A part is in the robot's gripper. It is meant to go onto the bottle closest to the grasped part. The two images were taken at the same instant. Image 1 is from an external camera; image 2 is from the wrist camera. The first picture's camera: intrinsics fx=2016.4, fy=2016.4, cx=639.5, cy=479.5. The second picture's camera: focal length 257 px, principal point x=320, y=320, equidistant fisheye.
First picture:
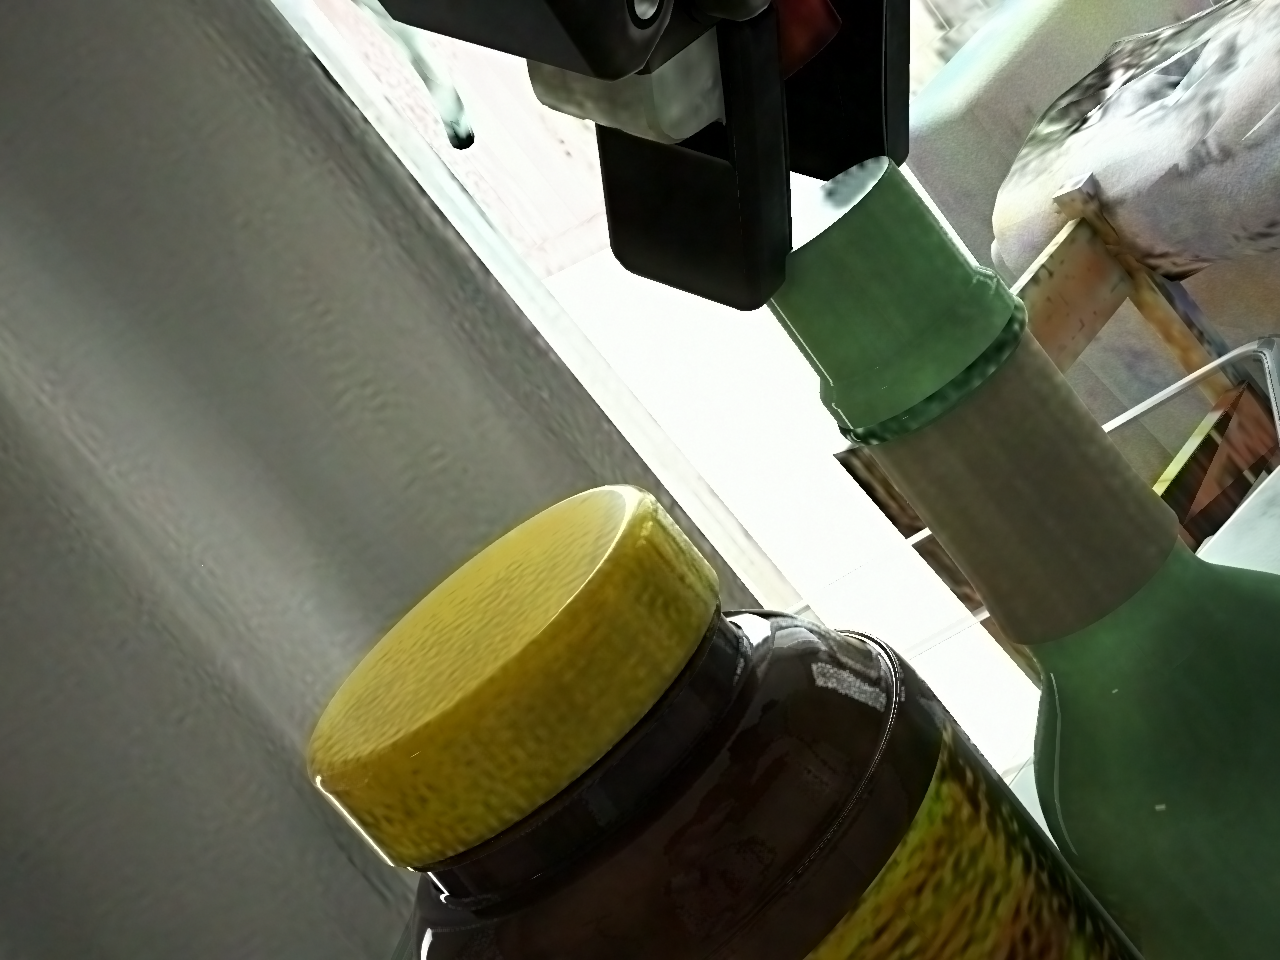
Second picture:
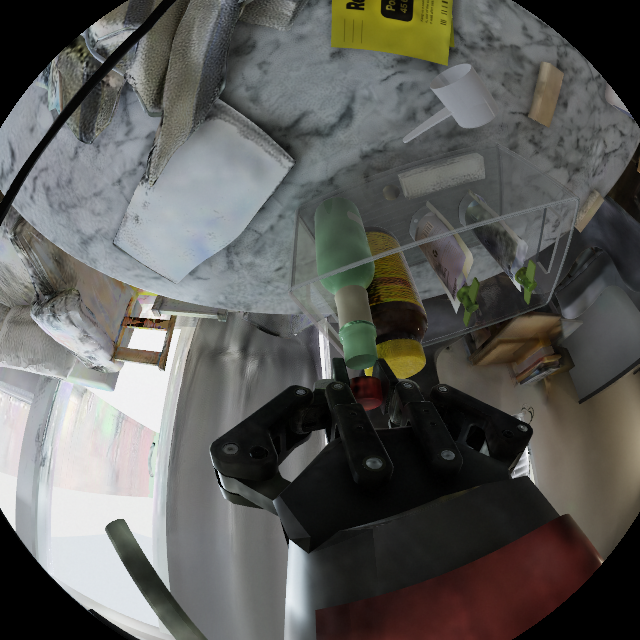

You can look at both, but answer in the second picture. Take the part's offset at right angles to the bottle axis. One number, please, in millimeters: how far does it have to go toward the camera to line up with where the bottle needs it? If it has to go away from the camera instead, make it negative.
-3.1 mm

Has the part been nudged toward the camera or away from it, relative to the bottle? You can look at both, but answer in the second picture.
Toward it

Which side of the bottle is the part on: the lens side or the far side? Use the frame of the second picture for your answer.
the lens side

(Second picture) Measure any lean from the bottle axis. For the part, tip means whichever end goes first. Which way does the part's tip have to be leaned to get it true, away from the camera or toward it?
Toward

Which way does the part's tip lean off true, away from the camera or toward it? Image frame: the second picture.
Away

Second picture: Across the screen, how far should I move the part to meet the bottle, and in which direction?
2.3 mm to the right
